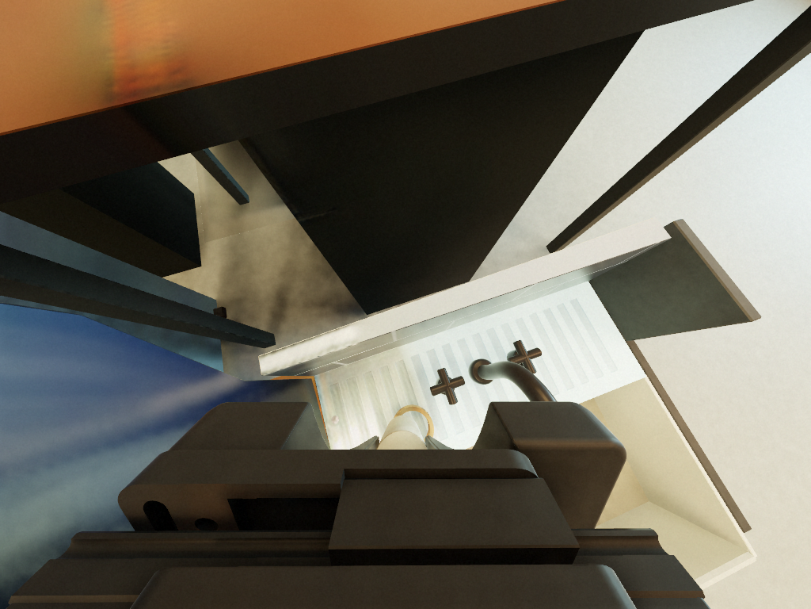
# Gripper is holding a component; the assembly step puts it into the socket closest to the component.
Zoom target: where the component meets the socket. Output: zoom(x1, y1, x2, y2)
zoom(360, 370, 460, 470)
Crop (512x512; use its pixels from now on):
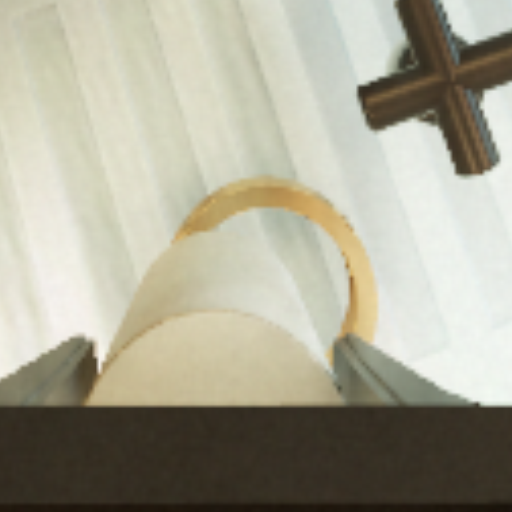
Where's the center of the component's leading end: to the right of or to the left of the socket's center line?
Left
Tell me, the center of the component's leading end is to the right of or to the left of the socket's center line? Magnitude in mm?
9.6 mm left
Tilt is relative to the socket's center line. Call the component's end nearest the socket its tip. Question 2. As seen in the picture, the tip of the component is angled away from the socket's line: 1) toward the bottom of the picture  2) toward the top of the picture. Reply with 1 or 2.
1
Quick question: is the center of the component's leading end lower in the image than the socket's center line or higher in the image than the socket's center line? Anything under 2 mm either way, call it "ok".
ok
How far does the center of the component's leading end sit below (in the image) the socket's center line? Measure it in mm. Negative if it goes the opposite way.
-0.7
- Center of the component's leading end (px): x=216, y=325
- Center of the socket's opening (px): x=269, y=303
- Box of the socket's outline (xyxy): [181, 207, 356, 402]
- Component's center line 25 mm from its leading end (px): x=216, y=353
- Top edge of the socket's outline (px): x=268, y=207
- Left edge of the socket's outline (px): x=180, y=303
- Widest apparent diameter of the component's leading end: 197 px
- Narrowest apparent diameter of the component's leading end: 173 px
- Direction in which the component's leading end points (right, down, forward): [-0.01, 0.35, 0.94]
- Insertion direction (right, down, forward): [-0.01, 0.29, 0.96]
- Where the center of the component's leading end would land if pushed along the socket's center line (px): x=216, y=299
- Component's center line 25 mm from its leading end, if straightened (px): x=216, y=365
